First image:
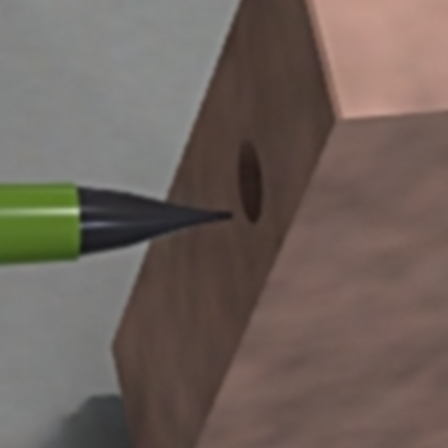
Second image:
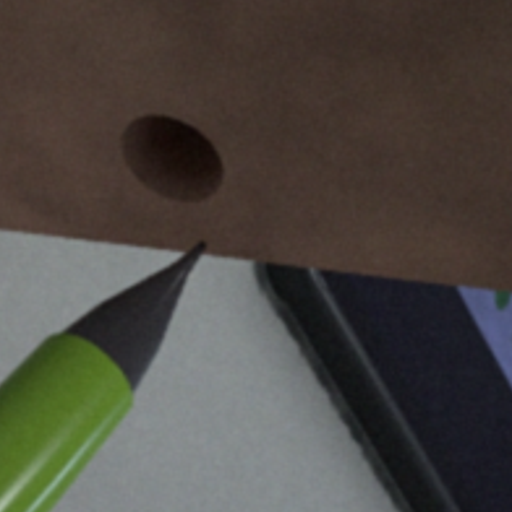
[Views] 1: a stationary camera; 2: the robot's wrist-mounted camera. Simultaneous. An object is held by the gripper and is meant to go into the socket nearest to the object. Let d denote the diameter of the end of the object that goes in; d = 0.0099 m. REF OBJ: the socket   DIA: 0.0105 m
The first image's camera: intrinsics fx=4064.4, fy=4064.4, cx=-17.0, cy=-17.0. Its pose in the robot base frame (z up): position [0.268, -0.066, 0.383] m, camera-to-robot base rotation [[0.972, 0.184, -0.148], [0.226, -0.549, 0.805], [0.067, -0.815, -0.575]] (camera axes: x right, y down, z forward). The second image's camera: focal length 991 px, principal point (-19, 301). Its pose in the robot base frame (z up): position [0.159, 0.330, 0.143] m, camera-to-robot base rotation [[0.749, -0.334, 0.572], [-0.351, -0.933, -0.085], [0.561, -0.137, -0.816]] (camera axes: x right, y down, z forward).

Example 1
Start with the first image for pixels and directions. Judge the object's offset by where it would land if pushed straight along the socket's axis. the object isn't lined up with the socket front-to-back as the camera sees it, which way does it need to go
back, away from the camera
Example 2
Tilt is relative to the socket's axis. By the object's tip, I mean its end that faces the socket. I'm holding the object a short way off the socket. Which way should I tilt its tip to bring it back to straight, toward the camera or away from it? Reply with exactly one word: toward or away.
away
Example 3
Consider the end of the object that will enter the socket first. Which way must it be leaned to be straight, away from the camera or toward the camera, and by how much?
Away from the camera, 7°
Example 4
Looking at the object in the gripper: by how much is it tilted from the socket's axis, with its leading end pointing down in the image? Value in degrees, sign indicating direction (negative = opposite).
3
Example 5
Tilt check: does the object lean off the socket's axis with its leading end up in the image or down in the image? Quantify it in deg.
3 degrees down
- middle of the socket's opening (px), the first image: (250, 181)
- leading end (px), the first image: (232, 215)
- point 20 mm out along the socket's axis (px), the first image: (92, 195)
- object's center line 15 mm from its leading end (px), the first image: (108, 220)
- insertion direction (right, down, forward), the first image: [0.97, -0.07, 0.21]
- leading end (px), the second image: (202, 244)
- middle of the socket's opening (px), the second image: (171, 160)
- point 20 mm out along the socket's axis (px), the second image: (69, 308)
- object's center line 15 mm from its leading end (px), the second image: (113, 345)
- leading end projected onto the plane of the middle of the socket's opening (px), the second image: (221, 213)
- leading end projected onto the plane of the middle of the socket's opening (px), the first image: (267, 212)
